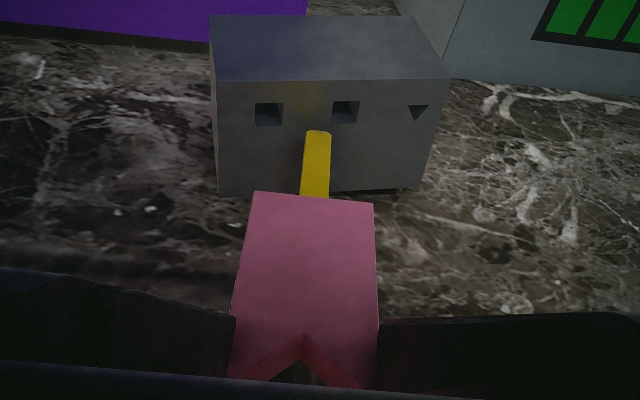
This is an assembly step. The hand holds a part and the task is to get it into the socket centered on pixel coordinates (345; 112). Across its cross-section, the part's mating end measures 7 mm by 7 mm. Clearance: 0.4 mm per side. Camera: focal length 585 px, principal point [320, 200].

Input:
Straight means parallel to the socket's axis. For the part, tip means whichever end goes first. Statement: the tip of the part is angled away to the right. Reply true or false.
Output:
true
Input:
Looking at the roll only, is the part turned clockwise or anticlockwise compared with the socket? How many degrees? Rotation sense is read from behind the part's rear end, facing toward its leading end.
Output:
1° clockwise
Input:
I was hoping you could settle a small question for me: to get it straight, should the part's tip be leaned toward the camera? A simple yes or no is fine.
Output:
Yes
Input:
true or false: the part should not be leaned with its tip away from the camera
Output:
true
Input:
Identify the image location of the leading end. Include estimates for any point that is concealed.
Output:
[317, 137]
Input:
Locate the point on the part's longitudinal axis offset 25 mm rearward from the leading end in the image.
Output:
[313, 193]
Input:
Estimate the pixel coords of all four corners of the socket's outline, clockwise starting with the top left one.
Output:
[333, 101], [360, 100], [356, 123], [330, 124]
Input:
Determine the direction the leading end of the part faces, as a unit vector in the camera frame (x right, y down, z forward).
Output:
[0.04, -0.63, 0.78]
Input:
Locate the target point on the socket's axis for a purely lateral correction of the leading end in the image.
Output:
[349, 125]
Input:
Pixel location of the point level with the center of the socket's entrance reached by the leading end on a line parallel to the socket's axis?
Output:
[314, 124]
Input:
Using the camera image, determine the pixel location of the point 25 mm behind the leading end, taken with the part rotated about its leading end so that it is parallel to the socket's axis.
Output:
[336, 199]
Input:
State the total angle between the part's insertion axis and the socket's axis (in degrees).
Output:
14
